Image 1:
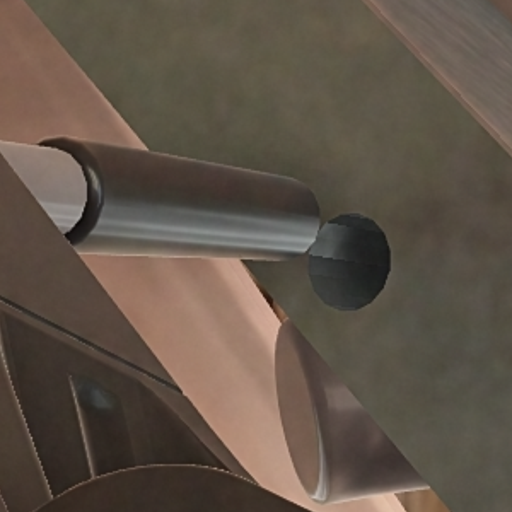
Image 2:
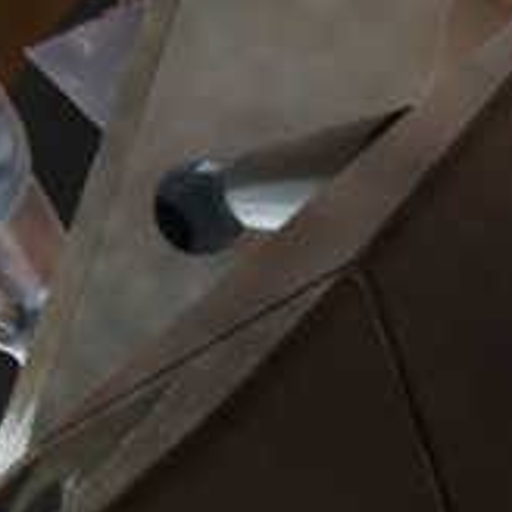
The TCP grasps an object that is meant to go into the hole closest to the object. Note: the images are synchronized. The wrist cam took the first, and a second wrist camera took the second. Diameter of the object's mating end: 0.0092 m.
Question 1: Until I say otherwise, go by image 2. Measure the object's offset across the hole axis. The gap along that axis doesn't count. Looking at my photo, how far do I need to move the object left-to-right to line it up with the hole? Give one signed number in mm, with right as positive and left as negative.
-3.4 mm
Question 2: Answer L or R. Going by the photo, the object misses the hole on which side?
R
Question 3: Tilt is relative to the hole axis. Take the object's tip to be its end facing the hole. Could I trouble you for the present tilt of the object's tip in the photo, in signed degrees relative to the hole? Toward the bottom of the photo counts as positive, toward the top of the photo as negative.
-7.7°
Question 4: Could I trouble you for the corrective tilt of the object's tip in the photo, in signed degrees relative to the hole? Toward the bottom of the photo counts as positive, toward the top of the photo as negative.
+7.7°
